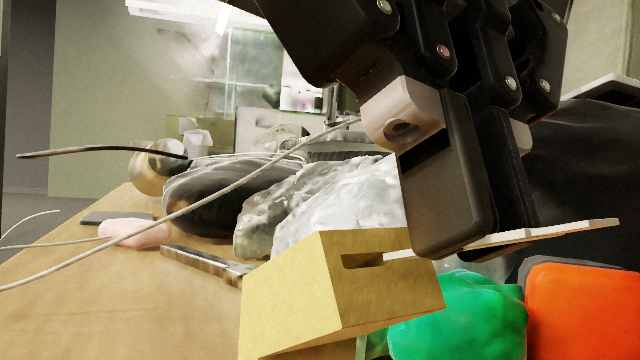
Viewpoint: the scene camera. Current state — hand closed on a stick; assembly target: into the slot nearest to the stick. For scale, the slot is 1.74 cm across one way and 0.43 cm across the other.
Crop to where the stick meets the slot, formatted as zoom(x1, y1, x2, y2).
zoom(320, 50, 630, 360)
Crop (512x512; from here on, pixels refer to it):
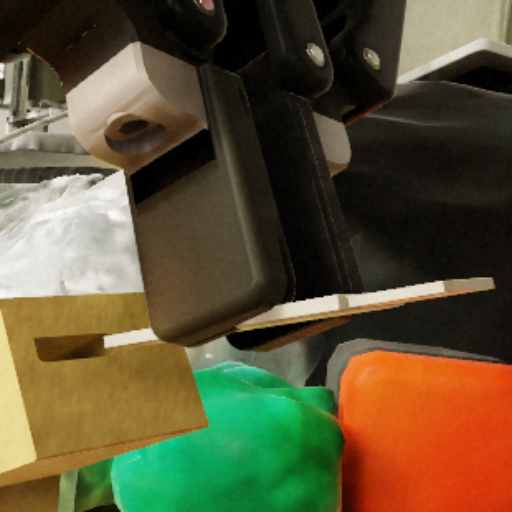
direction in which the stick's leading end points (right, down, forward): [-0.55, 0.24, 0.80]
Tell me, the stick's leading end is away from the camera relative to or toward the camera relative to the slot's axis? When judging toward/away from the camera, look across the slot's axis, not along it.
away
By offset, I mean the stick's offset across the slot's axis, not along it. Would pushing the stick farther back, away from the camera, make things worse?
Yes
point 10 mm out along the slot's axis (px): [114, 327]
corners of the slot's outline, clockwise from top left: [33, 338], [109, 331], [116, 355], [39, 363]
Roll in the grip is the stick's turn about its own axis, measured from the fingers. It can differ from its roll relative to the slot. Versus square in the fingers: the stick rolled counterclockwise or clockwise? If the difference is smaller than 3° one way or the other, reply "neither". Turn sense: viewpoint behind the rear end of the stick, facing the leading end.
counterclockwise
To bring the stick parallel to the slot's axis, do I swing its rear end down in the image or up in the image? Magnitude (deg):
up, 10°
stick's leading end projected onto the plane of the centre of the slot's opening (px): [113, 350]
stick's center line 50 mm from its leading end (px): [421, 292]
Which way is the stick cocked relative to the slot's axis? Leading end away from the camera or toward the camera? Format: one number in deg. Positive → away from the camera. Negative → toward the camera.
5
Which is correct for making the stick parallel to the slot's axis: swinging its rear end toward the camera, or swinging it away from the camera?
away
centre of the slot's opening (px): [76, 346]
